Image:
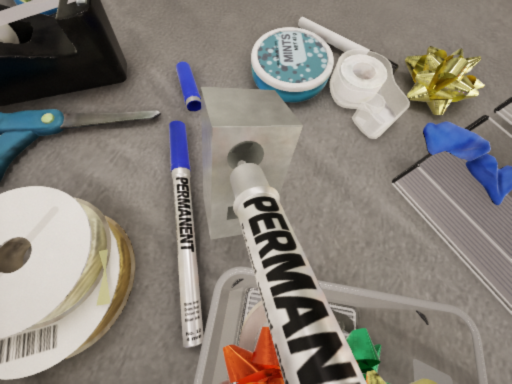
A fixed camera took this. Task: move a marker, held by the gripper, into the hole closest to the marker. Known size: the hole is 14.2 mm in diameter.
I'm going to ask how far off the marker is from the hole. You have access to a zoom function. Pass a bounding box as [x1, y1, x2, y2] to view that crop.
[170, 120, 300, 250]
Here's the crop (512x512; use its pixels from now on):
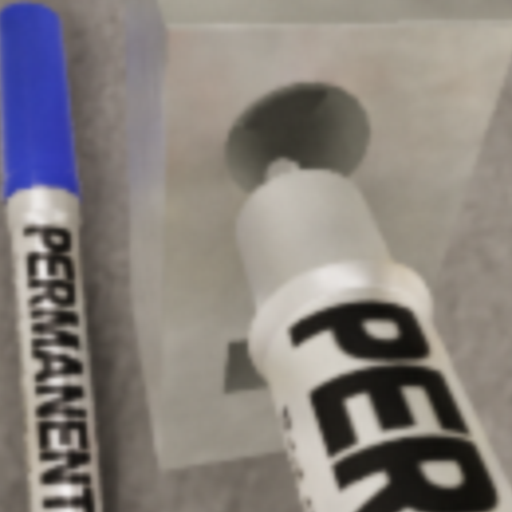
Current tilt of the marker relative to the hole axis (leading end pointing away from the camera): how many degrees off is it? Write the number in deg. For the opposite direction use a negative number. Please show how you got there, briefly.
If it were straight, the marker would be seen about 41° from end-on
It's seen about 38° from end-on
Its rear end leans 41 - 38 = 3° closer to the camera, so its leading end points farther from the camera
Answer: 3
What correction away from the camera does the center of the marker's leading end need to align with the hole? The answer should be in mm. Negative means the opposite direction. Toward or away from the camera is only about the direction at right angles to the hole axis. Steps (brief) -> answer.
Leading end at [280, 165], hole at [298, 146]
Gap along the axis ≈ 2.9 mm
Pushed straight in, it lands at [272, 146]
Its miss has a component of 9.6 px closer to the camera
Scale that way ≈ 8.19 px/mm
Offset = 9.6 / 8.19 = 1.2 mm
Answer: 1.2
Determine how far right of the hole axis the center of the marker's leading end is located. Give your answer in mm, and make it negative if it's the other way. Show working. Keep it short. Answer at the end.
Leading end at [280, 165], hole at [298, 146]
Gap along the axis ≈ 2.9 mm
Pushed straight in, it lands at [272, 146]
Its miss has a component of 24.4 px left
Scale that way ≈ 10.59 px/mm
Offset = 24.4 / 10.59 = 2.3 mm
Answer: -2.3
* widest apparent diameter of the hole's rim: 149 px
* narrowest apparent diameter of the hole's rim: 114 px
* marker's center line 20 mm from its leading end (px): [337, 320]
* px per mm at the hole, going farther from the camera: 8.1
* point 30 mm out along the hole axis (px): [400, 399]
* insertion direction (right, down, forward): [-0.28, -0.72, 0.64]
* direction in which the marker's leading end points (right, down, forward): [-0.27, -0.68, 0.69]
